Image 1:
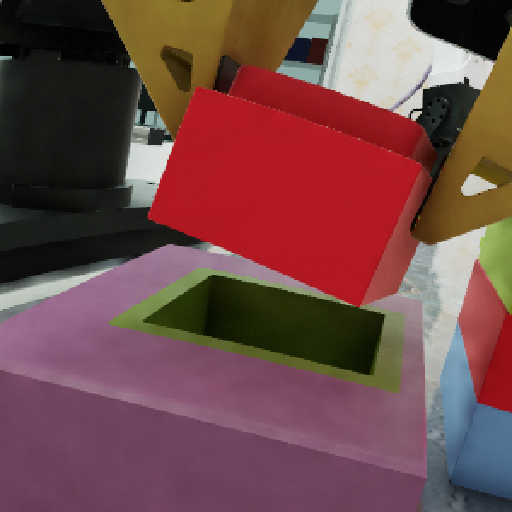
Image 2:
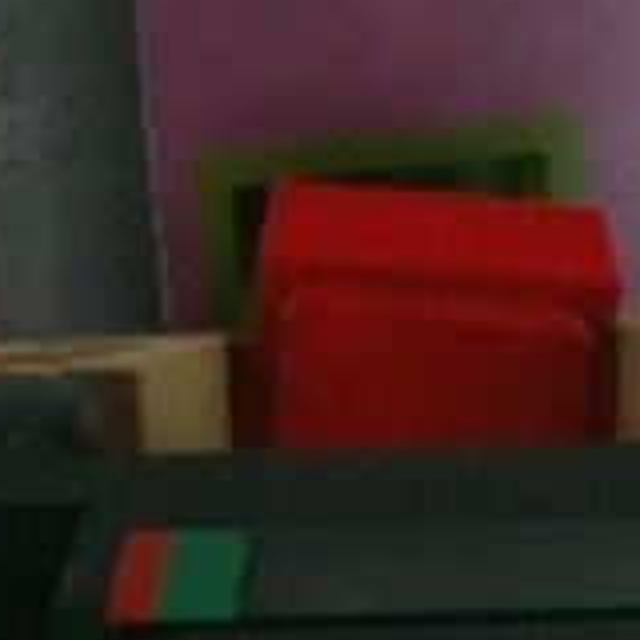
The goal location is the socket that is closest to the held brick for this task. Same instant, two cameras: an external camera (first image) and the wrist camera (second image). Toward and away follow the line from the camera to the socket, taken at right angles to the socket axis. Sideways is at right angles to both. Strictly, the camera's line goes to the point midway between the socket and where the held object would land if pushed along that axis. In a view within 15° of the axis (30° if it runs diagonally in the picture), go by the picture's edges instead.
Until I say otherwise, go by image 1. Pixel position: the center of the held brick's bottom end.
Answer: [285, 257]

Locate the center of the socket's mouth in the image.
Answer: [279, 315]

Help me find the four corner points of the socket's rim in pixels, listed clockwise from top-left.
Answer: [141, 321], [212, 274], [385, 314], [373, 376]

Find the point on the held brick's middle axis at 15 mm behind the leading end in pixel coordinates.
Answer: [323, 165]

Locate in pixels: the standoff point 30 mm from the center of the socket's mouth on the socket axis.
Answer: [319, 123]

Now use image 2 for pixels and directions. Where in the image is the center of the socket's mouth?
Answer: [403, 322]

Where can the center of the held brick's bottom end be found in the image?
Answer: [424, 346]

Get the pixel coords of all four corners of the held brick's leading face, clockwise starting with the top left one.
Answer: [274, 179], [604, 207], [567, 506], [249, 482]

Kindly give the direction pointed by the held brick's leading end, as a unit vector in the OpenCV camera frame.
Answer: [-0.05, -0.24, 0.97]

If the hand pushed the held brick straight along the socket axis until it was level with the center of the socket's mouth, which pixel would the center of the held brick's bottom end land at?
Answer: [410, 319]

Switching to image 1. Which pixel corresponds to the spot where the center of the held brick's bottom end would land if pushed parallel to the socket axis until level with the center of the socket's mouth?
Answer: [274, 315]

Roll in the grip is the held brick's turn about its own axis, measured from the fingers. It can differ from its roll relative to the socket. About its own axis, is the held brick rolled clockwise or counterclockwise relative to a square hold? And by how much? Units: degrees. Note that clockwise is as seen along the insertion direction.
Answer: 6° clockwise

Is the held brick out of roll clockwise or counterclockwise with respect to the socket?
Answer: clockwise

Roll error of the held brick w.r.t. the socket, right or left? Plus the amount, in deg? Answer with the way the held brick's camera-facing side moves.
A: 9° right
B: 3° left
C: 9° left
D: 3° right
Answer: C

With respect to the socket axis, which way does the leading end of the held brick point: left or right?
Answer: left

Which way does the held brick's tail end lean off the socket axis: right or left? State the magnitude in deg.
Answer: 10° right

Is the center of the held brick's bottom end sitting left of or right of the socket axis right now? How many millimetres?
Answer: 1 mm left

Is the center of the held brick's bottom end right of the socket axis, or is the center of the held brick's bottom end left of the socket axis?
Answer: left

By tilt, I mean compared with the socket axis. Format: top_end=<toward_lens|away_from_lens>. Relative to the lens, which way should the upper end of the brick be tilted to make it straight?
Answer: top_end=toward_lens

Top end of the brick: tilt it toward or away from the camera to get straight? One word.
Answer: toward

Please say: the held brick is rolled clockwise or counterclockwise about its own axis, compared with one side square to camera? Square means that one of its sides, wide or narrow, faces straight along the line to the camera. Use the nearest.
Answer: clockwise

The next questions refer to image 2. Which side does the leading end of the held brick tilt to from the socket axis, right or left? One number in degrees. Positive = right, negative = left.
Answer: 11

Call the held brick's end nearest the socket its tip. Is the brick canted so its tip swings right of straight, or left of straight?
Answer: Right
